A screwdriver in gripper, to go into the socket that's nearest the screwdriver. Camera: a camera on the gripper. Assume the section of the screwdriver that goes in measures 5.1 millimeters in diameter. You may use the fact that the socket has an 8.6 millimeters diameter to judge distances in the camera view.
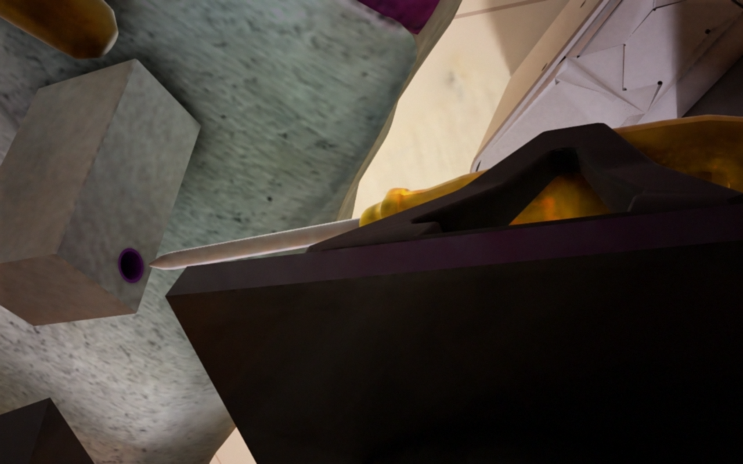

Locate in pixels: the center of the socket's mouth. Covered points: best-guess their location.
(131, 265)

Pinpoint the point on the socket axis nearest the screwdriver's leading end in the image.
(161, 260)

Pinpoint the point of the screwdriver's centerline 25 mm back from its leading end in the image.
(220, 252)

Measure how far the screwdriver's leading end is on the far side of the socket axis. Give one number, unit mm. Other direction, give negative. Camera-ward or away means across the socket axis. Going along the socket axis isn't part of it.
-5.0

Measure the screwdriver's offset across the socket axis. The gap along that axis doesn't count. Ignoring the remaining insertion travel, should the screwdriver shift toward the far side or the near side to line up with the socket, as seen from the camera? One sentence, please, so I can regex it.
It should shift toward the far side.

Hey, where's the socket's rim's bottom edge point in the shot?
(133, 279)

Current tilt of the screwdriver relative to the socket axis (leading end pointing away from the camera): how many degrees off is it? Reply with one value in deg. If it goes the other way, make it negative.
-1

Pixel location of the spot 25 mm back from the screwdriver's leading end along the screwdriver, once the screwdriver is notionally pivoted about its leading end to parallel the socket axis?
(219, 253)

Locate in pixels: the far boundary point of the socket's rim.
(141, 263)

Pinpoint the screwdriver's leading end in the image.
(149, 264)

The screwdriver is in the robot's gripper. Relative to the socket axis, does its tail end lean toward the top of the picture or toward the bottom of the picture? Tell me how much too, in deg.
1 deg up

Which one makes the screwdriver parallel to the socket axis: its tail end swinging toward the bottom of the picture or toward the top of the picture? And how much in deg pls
1 deg down

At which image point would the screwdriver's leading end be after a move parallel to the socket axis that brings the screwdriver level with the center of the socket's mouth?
(119, 269)

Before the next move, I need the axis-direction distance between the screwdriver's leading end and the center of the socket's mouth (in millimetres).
11.9

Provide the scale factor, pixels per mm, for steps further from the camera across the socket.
2.4
